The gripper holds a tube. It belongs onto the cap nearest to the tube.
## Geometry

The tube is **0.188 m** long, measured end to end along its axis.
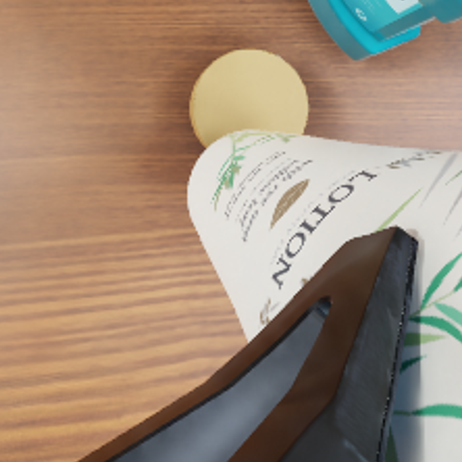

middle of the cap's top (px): [251, 106]
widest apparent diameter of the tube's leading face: 129 px
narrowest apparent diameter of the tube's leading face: 124 px
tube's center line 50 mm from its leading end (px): [285, 216]
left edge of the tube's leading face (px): [187, 194]
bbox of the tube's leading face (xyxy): [187, 129, 312, 257]
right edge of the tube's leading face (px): [312, 192]
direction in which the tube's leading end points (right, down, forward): [-0.16, -0.02, 0.99]
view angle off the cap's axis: 7.9°
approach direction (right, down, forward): [-0.08, 0.04, 1.00]
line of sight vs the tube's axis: 14.3°

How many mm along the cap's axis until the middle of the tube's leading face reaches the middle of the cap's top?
Can't tell exactly from nearly end-on: about 0 to 26 mm. A side view would settle it.
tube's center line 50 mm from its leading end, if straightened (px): [272, 206]
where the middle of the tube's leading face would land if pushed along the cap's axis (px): [245, 190]

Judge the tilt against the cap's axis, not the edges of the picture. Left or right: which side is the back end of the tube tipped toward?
Right

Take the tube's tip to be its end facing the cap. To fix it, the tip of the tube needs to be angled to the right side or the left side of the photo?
It needs to be angled to the right side.

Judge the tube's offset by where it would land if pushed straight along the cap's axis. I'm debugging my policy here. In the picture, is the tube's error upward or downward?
Downward

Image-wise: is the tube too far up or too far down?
Too far down

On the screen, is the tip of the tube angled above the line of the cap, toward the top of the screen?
Yes

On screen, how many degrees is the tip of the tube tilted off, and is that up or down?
3.6°, up
